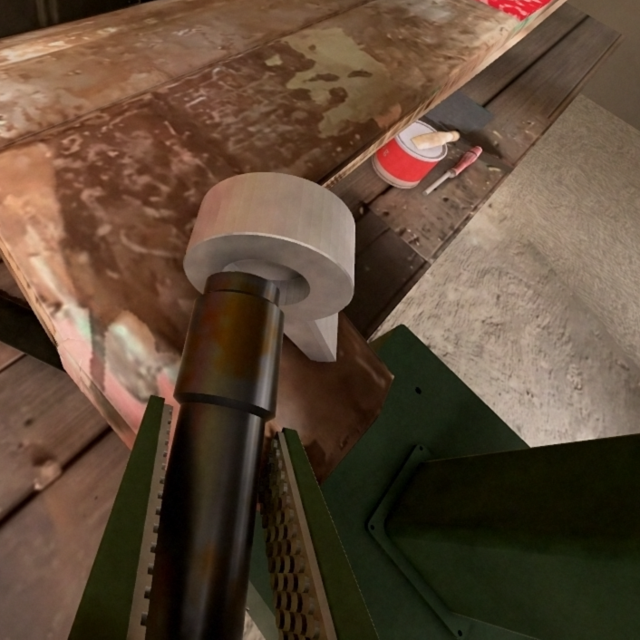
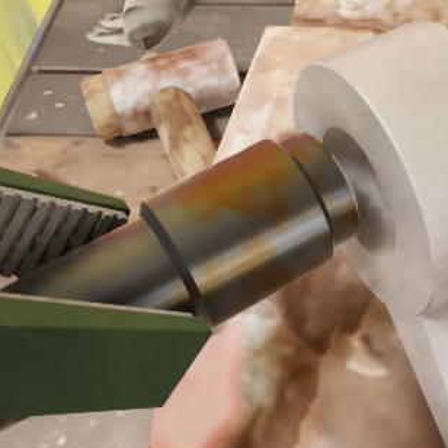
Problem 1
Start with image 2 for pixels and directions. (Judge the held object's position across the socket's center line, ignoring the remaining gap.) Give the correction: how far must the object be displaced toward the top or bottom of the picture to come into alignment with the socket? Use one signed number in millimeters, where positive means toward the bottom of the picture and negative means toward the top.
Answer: +5.2 mm
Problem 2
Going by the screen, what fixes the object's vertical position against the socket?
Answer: Bring it lower
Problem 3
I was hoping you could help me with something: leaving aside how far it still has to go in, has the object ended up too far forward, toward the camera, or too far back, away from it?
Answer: back
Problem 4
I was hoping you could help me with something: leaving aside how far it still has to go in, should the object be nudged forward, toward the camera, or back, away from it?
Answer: forward
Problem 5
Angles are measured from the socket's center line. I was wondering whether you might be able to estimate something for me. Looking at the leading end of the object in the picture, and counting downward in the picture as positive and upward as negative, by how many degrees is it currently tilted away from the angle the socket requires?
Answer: -4.1°
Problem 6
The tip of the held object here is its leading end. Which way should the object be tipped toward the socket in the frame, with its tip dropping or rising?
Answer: dropping
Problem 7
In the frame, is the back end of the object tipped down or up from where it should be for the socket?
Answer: down
